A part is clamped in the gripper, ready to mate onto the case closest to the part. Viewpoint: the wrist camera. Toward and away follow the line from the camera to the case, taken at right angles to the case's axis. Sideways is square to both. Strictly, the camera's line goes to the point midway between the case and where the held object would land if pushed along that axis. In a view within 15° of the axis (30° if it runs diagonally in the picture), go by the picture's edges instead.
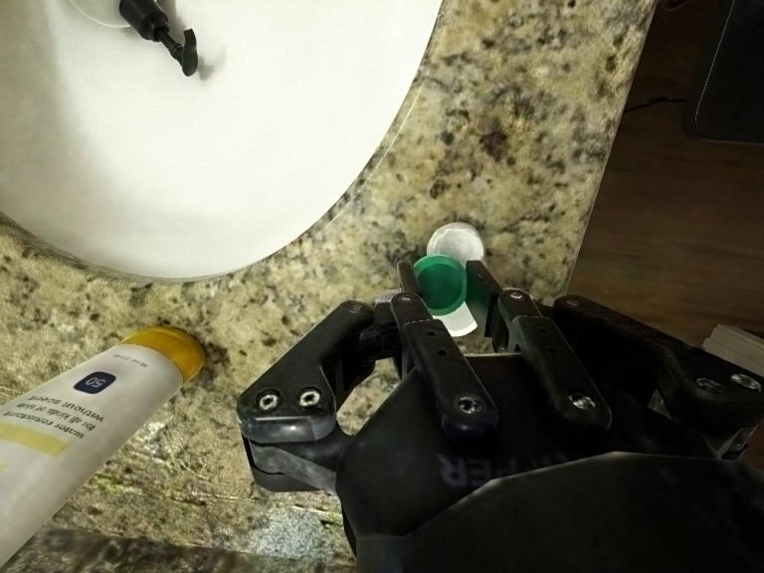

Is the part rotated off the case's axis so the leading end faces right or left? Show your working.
Leading end at [435, 283]
10 mm back along its center line: [439, 287]
If it were straight, that would be at [437, 289]
The difference has a component of 2.5 px right
At about 2.04 px/mm, that's 2.5 / 2.04 = 1.2 mm
Its back end leans asin(1.2 / 10) = 7° that way, so its leading end points left
=> Left
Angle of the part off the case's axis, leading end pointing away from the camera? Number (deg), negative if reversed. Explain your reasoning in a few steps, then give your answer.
If it were straight, the part would be seen about 19° from end-on
It's seen about 16° from end-on
Its back end leans 19 - 16 = 3° closer to the camera, so its leading end points farther from the camera
=> 3
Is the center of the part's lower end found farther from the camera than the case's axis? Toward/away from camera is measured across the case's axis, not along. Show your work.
Leading end at [435, 283], case at [458, 253]
Gap along the axis ≈ 9.3 mm
Pushed straight on, it lands at [433, 278]
Its miss has a component of 10.7 px farther from the camera
Scale that way ≈ 1.77 px/mm
Offset = 10.7 / 1.77 = 6.0 mm
=> Yes
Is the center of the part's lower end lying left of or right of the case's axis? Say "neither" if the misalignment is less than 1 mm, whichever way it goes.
Left
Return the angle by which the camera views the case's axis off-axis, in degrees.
16°
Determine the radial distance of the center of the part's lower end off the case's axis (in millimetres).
18.5 mm
